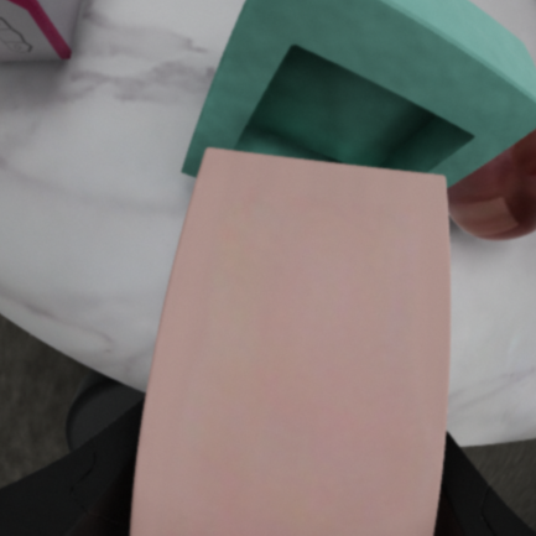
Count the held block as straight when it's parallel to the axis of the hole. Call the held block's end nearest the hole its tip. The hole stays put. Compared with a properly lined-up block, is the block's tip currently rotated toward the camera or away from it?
The tip is rotated 3° toward the camera.
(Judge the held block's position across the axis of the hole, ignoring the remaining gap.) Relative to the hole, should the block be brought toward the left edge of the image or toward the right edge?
It should be brought toward the right edge.
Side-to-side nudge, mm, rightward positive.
4.7 mm
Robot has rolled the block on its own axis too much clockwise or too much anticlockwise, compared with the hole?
anticlockwise
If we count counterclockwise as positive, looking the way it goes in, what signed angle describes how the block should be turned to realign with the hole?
-24°
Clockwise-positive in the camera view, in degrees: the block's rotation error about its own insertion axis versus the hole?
-24°
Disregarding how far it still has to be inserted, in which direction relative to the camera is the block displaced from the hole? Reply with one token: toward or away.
away
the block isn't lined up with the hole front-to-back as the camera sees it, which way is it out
back, away from the camera
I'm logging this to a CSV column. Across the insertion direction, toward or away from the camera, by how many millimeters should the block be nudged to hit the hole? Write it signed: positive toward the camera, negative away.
7.7
